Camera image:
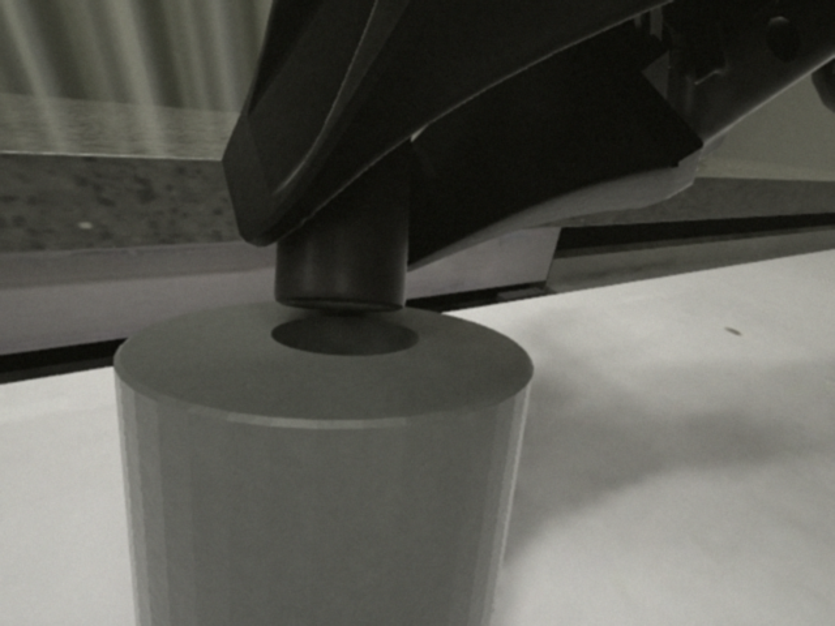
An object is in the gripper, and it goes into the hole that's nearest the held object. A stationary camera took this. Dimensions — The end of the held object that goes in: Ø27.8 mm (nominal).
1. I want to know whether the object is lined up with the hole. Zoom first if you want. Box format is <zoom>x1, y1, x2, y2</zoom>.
<zoom>230, 110, 520, 400</zoom>
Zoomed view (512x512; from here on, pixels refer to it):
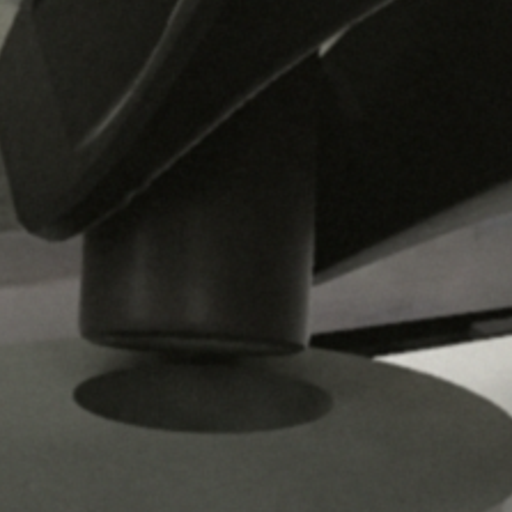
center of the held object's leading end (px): (197, 348)
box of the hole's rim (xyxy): [73, 364, 333, 433]
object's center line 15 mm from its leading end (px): (203, 230)
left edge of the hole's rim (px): (75, 387)
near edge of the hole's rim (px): (208, 433)
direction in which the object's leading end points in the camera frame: [-0.04, 1.00, -0.07]
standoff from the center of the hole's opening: 3 mm
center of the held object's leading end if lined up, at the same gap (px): (210, 363)
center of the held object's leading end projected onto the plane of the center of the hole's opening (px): (195, 375)
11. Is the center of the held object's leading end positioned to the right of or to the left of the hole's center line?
left
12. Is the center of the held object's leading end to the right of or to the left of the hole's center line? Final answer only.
left
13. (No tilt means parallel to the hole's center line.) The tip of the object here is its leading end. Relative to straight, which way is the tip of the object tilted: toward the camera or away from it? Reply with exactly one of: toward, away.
toward
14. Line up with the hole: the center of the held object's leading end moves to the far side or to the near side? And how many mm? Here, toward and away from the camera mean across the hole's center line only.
8 mm to the near side
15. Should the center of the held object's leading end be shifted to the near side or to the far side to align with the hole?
near side
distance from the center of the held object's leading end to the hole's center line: 8 mm
